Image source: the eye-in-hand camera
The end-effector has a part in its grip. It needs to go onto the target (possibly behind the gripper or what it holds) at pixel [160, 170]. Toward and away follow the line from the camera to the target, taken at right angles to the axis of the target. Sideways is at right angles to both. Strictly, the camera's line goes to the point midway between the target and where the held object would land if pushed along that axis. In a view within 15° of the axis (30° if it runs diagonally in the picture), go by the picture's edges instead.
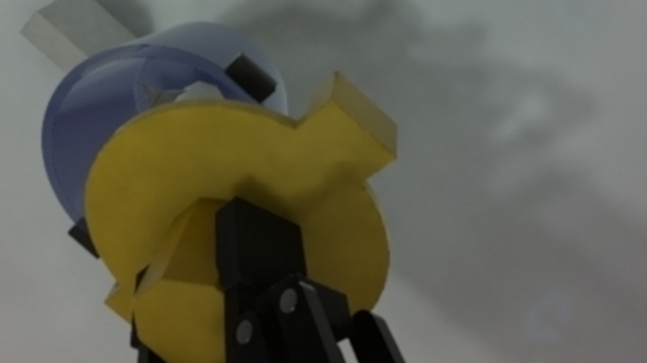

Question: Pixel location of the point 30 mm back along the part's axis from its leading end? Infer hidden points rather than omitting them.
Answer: (203, 305)
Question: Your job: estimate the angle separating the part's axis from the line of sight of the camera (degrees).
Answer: 41.8 deg
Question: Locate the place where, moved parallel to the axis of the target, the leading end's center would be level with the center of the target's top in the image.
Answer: (245, 192)
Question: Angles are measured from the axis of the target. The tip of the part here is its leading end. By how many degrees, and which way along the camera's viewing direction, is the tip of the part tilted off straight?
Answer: 5.2° toward the camera
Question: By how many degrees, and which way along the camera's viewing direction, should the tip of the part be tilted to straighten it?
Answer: 5.2° away from the camera
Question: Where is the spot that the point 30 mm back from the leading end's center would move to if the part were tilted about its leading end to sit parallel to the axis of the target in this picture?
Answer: (206, 295)
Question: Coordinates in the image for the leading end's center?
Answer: (239, 207)
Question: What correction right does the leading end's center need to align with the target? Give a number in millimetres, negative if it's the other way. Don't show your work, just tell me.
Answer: -21.5
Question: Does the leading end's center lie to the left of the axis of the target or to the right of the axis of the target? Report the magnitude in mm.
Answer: right, 21.5 mm
